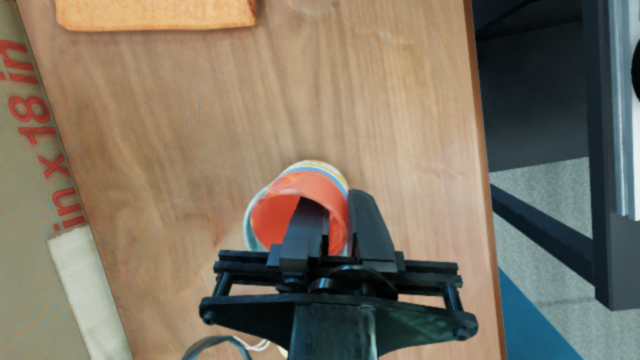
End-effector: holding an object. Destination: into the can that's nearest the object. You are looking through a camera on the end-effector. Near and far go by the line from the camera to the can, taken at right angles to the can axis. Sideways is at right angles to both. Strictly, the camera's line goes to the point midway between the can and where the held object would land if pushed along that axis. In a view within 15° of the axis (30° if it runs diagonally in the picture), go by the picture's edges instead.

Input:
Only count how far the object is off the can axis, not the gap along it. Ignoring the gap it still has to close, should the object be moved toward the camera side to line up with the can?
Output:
No
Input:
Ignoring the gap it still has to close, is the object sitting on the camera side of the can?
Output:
Yes
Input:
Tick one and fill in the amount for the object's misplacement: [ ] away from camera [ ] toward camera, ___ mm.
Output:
Toward camera, 29.4 mm
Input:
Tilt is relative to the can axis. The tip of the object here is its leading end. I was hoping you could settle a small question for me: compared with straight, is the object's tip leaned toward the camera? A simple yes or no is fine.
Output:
Yes
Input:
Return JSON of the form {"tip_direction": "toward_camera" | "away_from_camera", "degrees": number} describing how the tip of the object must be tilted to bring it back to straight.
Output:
{"tip_direction": "away_from_camera", "degrees": 25}
